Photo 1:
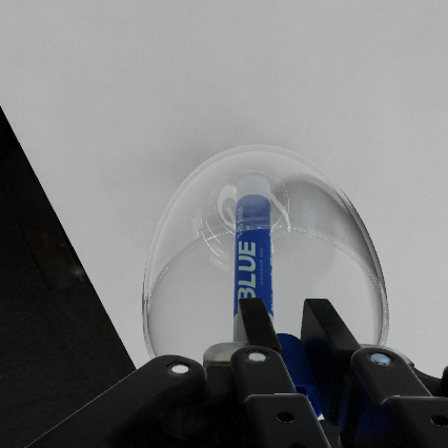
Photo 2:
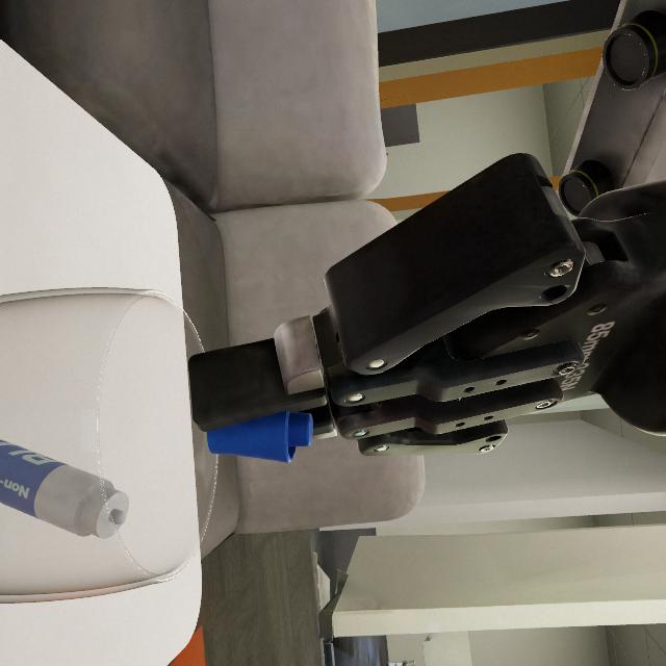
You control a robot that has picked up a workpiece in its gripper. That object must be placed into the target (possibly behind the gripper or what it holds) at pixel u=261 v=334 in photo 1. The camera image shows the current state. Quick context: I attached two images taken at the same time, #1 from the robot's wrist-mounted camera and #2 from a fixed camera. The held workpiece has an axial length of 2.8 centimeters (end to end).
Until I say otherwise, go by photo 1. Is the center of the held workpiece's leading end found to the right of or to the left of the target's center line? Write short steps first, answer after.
Leading end at (278, 351), target at (261, 334)
Gap along the axis ≈ 11.3 mm
Pushed straight in, it lands at (276, 331)
Its miss has a component of 15.5 px right
Scale that way ≈ 3.05 px/mm
Offset = 15.5 / 3.05 = 5.1 mm
Final answer: Right

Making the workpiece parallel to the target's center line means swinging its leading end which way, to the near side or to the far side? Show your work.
If it were straight, the workpiece would be seen about 38° from end-on
It's seen about 44° from end-on
Its tail end leans 44 - 38 = 6° to the far side, so its leading end points to the near side
Final answer: Far side

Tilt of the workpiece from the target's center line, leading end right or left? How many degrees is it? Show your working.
Leading end at (278, 351)
10 mm back along its center line: (284, 374)
If it were straight, that would be at (281, 372)
The difference has a component of 2.5 px right
At about 3.41 px/mm, that's 2.5 / 3.41 = 0.7 mm
Its tail end leans asin(0.7 / 10) = 4° that way, so its leading end points left
Final answer: 4° left

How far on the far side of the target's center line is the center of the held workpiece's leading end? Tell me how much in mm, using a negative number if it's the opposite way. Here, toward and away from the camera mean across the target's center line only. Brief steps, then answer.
Photo 1: leading end at (278, 351), target at (261, 334)
Photo 2: leading end at (214, 426), target at (171, 429)
Let g be the gap along the axis, d the offset away from photo 1's camera, and s the offset to the right in photo 1
s ≈ 5.1 mm
In photo 1 it looks 5.8 mm out along the axis: 0.59 g + 0.81 d - 0.02 s = 5.8
In photo 2 it looks 12.4 mm out along the axis: 0.92 g - 0.08 d + 0.39 s = 12.4
Solving: g = 11.2 mm, d = -0.9 mm
Final answer: -0.9
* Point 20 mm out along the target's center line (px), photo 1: (264, 372)
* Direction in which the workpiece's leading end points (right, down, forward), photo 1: [0.05, -0.60, 0.80]
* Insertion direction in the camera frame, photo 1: [0.14, -0.53, 0.84]
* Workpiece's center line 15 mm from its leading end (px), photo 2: (265, 428)
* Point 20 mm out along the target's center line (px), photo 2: (238, 424)
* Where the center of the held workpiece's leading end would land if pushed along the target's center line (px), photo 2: (178, 429)
